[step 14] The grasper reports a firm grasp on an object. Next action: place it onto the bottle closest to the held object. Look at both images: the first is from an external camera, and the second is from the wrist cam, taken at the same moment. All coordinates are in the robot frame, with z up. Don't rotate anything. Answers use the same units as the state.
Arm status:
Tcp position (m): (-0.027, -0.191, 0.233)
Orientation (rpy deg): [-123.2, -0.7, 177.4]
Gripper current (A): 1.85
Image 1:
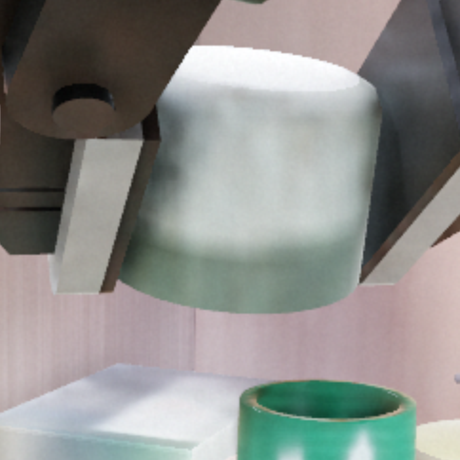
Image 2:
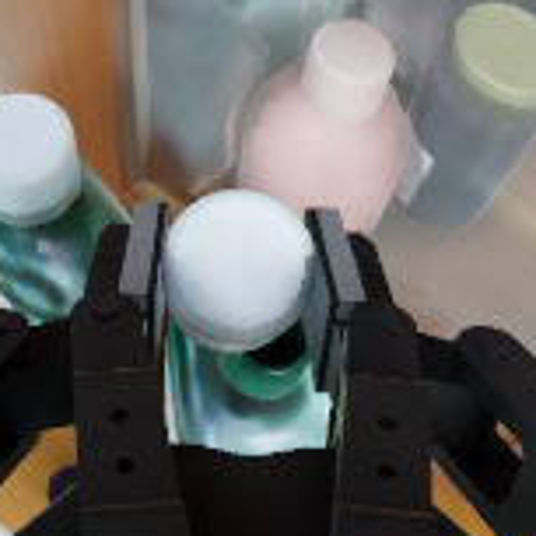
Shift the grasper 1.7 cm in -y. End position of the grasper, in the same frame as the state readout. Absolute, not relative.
(-0.027, -0.208, 0.233)

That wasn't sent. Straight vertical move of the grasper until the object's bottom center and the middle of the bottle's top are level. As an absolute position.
(-0.027, -0.191, 0.217)
